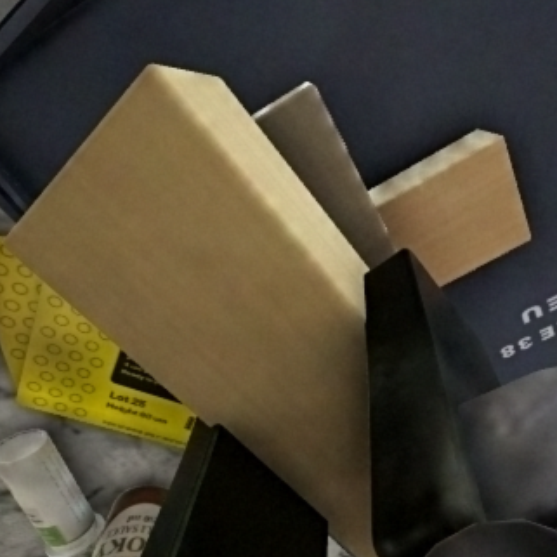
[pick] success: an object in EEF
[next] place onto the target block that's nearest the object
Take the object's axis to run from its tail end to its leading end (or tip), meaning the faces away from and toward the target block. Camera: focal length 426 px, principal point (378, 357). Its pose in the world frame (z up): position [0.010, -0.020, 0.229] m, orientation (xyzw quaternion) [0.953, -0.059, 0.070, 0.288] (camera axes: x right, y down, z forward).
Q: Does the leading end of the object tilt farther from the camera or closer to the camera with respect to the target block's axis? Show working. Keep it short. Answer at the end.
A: Leading end at (346, 369)
10 mm back along its center line: (336, 408)
If it were straight, that would be at (354, 412)
The difference has a component of 6.7 px closer to the camera
At about 5.82 px/mm, that's 6.7 / 5.82 = 1.2 mm
Its tail end leans asin(1.2 / 10) = 7° that way, so its leading end points farther from the camera
Answer: Farther
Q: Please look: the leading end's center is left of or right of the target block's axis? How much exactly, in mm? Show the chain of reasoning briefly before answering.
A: Leading end at (346, 369), target block at (387, 322)
Gap along the axis ≈ 14.4 mm
Pushed straight on, it lands at (338, 324)
Its miss has a component of 48.1 px left
Scale that way ≈ 5.5 px/mm
Offset = 48.1 / 5.5 = 8.7 mm
Answer: 8.7 mm left
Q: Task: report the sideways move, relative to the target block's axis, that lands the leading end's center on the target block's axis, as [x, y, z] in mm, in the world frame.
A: [9.0, -1.0, 0.0]
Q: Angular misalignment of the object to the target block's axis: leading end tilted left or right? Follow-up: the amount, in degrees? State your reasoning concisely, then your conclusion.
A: Leading end at (346, 369)
10 mm back along its center line: (336, 408)
If it were straight, that would be at (354, 412)
The difference has a component of 15.9 px left
At about 7.56 px/mm, that's 15.9 / 7.56 = 2.1 mm
Its tail end leans asin(2.1 / 10) = 12° that way, so its leading end points right
Answer: 12° right
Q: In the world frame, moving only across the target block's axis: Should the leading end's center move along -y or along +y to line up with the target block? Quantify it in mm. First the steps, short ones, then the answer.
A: Move right ≈ 8.8 mm, along [0.99, 0.15, 0.00]
Move farther from the camera ≈ 2.4 mm, along [0.15, -0.99, 0.00]
y: 8.8 × 0.15 + 2.4 × -0.99 = -1.1 mm
Answer: 1.1 mm -y
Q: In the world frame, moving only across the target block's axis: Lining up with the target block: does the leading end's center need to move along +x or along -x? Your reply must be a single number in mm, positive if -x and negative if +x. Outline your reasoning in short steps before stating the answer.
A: Move right ≈ 8.8 mm, along [0.99, 0.15, 0.00]
Move farther from the camera ≈ 2.4 mm, along [0.15, -0.99, 0.00]
x: 8.8 × 0.99 + 2.4 × 0.15 = 9.1 mm
Answer: -9.1
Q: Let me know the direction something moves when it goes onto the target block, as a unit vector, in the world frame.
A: [0.00, 0.00, -1.00]
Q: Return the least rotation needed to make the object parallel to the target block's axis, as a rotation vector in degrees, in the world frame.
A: [5, 13, 0]
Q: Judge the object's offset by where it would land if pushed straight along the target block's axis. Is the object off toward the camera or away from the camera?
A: toward the camera
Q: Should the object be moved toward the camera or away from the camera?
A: away from the camera
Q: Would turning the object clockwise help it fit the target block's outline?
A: Yes.
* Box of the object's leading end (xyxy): [90, 74, 539, 537]
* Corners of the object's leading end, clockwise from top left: (219, 74), (539, 486), (419, 537), (90, 214)
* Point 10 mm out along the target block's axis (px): (398, 351)
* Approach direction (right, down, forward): [-0.17, -0.54, 0.82]
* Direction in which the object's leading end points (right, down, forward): [0.07, -0.49, 0.87]
